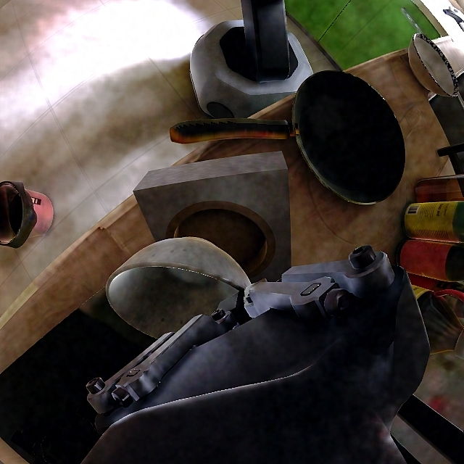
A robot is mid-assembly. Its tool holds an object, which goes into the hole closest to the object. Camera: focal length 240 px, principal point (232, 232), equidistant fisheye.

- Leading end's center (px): (194, 258)
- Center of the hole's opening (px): (219, 248)
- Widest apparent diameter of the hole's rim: 94 px
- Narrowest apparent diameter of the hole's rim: 69 px
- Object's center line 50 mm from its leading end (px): (183, 309)
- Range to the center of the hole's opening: 22.2 cm
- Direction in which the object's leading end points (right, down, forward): [0.06, -0.65, 0.76]
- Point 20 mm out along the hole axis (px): (217, 264)
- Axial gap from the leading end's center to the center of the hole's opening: 22.9 mm
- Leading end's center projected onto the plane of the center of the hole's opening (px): (199, 240)
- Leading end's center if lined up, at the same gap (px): (216, 266)
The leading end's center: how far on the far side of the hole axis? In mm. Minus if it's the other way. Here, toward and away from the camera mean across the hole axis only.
-4.2
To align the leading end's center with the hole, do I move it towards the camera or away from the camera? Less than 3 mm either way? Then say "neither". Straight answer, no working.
Away
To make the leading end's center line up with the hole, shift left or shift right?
Right
